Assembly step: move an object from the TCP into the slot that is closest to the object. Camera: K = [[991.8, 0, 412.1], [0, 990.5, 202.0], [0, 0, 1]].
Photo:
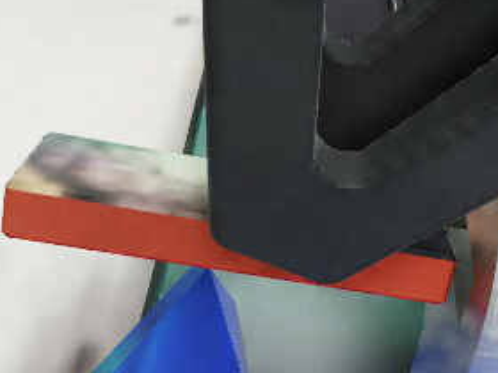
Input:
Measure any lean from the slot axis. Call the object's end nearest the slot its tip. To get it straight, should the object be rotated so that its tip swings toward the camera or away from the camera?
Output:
Toward the camera
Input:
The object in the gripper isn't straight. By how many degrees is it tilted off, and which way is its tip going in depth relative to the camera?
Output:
2°, tip away from the camera
